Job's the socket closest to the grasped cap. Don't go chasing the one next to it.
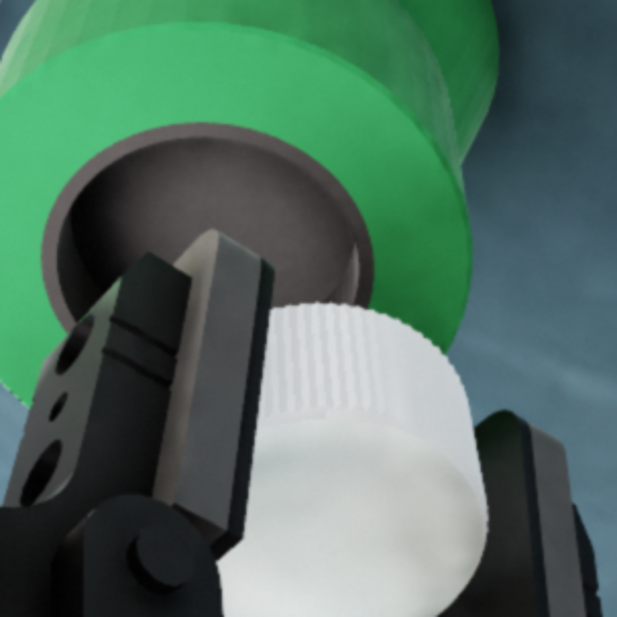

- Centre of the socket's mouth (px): (208, 271)
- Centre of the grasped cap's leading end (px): (314, 428)
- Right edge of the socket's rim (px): (358, 281)
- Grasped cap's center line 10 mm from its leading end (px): (319, 492)
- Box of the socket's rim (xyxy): [56, 137, 357, 391]
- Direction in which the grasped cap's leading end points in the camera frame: [-0.07, -0.55, 0.83]
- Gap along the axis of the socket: 22 mm
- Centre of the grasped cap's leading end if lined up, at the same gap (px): (194, 384)
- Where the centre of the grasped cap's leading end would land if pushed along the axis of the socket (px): (315, 313)
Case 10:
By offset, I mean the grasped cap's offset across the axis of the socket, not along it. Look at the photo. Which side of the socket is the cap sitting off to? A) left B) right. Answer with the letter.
B
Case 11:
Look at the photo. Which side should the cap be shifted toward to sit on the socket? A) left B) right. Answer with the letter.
A
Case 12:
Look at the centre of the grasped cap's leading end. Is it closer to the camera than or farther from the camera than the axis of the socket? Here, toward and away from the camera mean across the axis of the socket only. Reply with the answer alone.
Farther
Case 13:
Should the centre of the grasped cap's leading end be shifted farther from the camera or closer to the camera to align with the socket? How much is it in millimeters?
5 mm closer
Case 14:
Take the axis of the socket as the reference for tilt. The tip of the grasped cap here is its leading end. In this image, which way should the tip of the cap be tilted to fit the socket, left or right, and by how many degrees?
Right, 3 degrees
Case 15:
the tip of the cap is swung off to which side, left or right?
left
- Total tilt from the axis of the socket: 3°
